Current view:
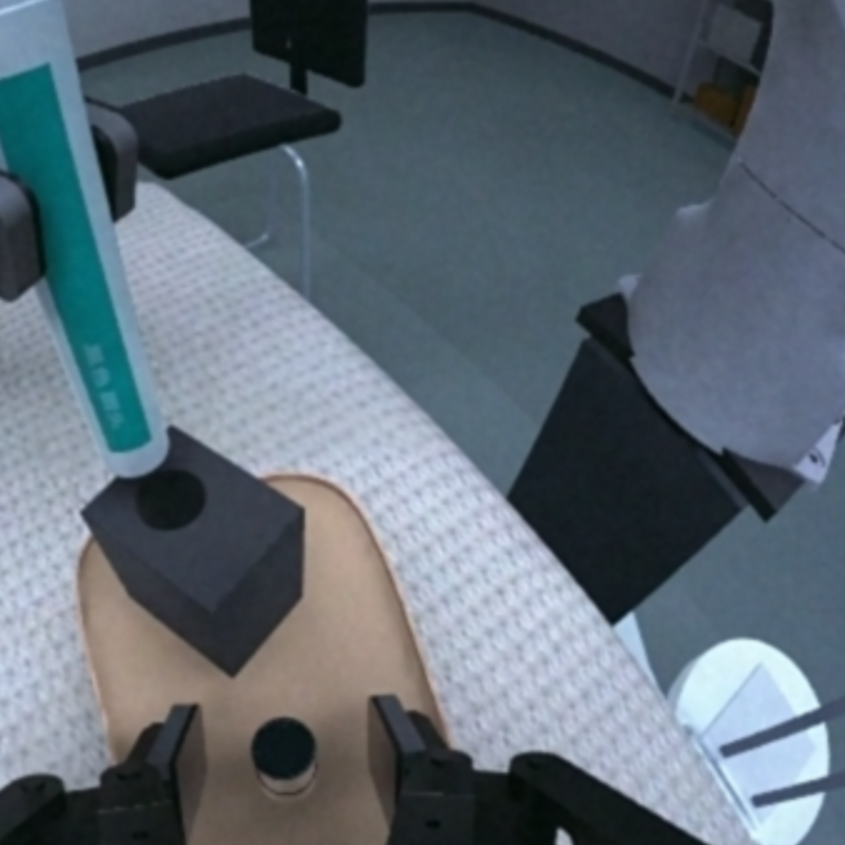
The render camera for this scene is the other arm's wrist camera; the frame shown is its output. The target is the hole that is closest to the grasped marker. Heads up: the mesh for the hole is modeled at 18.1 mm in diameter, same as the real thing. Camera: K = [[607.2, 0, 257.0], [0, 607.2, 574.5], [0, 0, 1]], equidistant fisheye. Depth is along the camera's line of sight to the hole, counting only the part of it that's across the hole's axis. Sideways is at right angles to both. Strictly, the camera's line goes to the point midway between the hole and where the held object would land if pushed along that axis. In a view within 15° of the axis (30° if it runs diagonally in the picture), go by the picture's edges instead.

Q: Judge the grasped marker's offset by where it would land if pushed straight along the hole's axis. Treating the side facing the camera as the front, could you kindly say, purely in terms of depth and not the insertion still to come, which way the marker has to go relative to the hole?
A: Toward the front
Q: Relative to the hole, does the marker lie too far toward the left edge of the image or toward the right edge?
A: It lies too far toward the left edge.
